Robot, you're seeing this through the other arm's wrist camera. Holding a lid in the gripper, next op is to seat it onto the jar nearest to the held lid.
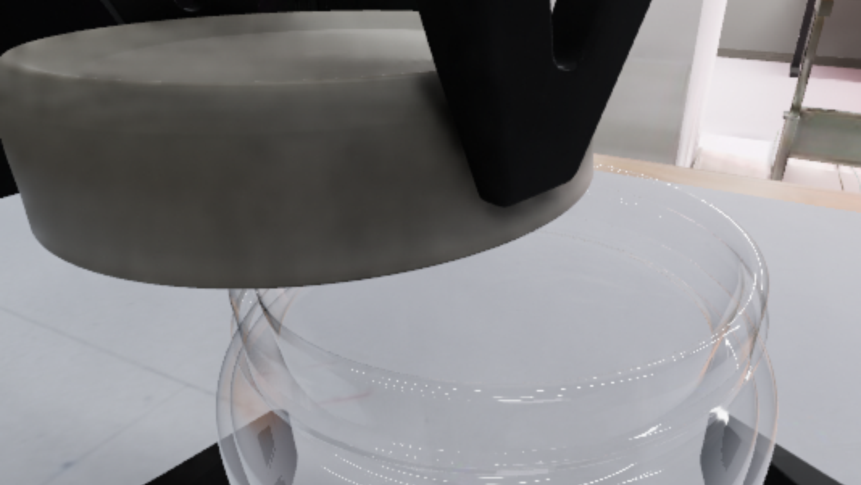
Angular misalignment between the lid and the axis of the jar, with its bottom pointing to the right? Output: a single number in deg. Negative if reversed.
1.3
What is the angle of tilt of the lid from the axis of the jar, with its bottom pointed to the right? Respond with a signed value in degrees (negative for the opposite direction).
1.3
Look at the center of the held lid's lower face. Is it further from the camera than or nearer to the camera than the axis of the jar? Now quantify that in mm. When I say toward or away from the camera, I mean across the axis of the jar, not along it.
further, 22 mm
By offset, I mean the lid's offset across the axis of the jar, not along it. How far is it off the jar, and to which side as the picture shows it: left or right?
24 mm to the left
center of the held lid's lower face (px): (341, 161)
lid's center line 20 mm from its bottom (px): (321, 33)
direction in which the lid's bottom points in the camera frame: [0.00, 0.87, 0.50]
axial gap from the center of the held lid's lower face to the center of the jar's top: 3 mm
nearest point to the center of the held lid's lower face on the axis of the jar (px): (502, 206)
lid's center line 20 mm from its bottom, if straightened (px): (324, 33)
